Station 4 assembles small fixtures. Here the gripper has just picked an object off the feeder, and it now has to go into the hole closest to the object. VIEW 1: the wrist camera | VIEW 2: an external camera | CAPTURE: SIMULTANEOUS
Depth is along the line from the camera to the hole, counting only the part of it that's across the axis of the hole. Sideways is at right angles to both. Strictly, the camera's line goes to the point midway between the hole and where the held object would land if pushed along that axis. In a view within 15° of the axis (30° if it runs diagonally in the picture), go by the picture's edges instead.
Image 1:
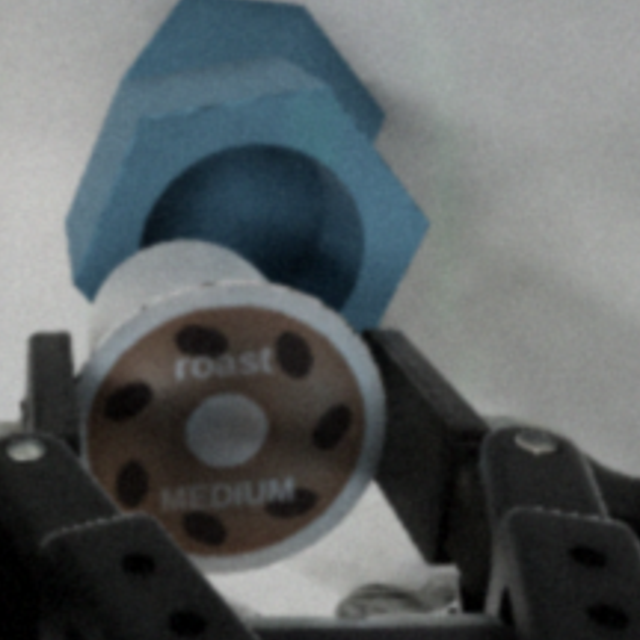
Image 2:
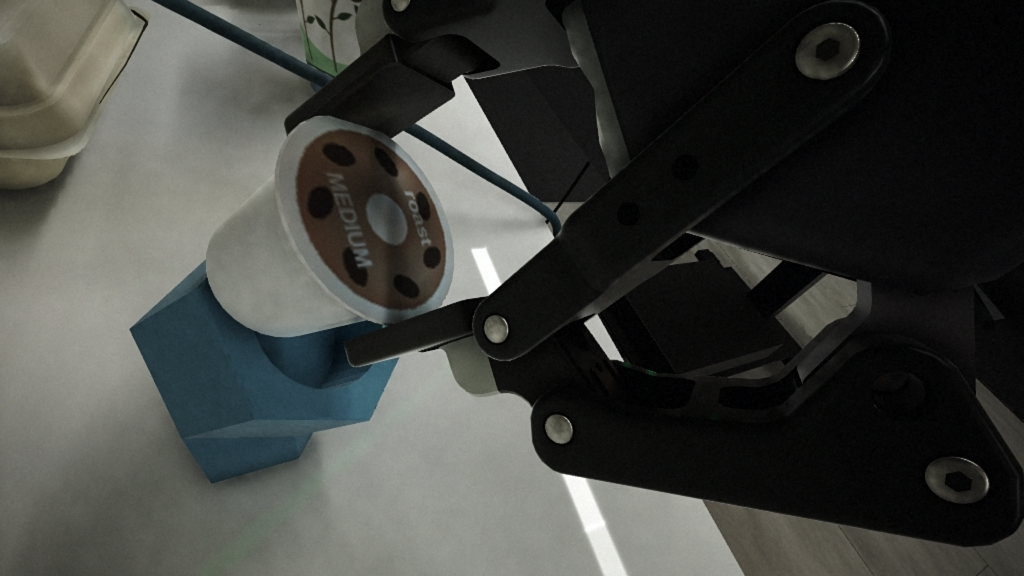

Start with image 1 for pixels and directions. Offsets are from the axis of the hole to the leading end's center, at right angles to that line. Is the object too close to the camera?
No.
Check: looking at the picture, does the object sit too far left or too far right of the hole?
Too far left
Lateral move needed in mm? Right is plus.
18.9 mm
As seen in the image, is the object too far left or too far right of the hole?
Too far left
